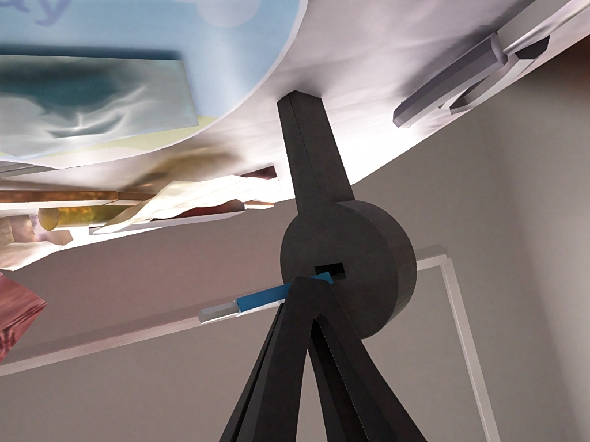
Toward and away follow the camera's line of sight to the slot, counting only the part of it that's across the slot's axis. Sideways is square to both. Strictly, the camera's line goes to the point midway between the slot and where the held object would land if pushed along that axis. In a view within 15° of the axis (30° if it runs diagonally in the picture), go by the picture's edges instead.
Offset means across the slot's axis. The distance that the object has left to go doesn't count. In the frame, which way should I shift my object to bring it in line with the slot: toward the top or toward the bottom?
top
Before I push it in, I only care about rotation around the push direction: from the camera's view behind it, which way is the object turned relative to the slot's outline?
Counterclockwise
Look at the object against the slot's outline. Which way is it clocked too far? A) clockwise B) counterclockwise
B
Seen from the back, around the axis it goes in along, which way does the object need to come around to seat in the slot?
Clockwise
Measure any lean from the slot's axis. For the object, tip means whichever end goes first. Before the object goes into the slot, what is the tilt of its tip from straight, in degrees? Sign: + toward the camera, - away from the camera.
+11°
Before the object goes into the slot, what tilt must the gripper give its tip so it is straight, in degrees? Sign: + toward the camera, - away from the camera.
-11°
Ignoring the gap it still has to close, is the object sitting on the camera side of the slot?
Yes
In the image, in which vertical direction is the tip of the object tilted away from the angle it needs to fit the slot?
Down
